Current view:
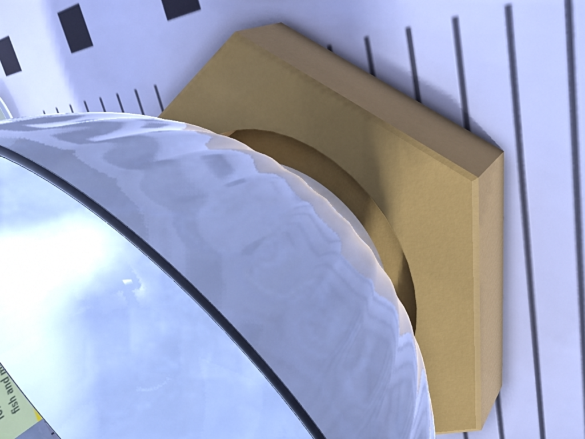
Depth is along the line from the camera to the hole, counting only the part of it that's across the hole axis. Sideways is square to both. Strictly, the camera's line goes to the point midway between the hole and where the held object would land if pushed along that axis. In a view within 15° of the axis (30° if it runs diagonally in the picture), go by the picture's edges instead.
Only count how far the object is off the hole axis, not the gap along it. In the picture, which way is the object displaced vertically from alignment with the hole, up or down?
Up

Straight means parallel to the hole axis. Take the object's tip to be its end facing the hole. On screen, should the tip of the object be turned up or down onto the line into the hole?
down

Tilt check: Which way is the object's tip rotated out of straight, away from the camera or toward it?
The tip is rotated 6° toward the camera.

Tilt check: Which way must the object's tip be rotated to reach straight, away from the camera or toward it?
The tip must be rotated 6° away from the camera.

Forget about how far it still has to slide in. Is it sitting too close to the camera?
Yes

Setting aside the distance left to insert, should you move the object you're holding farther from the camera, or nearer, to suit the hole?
Farther

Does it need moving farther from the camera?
Yes.
